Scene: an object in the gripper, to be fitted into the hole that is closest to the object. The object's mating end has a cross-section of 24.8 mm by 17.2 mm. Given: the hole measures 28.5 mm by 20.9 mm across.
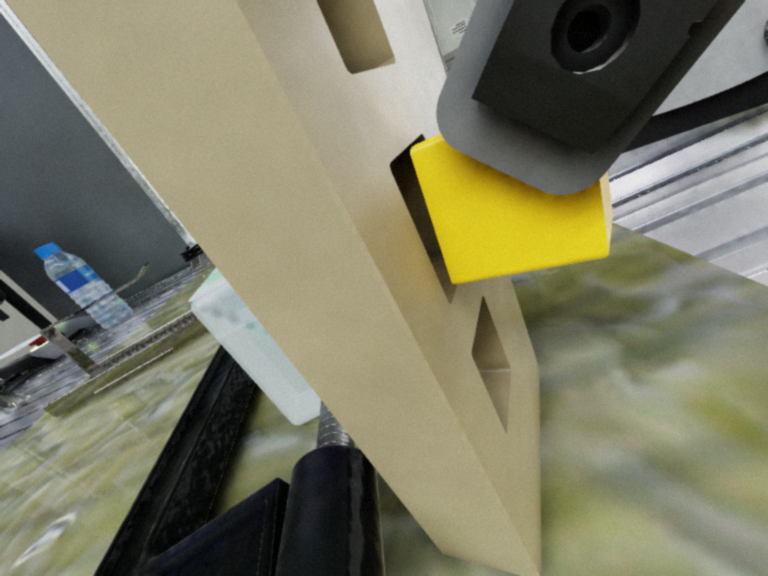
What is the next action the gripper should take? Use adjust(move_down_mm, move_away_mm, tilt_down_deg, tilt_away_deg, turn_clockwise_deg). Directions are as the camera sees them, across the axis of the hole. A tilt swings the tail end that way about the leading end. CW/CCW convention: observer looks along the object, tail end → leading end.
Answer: adjust(1.2, 1.2, -1, -1, -8)
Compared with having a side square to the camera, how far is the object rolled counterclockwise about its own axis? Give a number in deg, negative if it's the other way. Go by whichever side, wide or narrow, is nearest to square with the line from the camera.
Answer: 11.5
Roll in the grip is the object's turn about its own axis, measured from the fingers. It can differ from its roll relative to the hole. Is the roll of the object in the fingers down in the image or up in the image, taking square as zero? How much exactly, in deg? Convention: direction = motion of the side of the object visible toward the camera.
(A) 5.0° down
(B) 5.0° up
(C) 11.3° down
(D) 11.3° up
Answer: B
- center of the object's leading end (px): (444, 208)
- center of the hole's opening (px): (436, 217)
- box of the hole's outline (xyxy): [388, 132, 467, 307]
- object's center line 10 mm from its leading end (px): (498, 192)
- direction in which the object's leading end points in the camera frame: [-0.85, 0.15, 0.50]
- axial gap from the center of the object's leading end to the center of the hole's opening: 2.4 mm
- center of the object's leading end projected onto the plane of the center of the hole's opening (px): (432, 212)
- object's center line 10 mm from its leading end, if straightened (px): (498, 191)
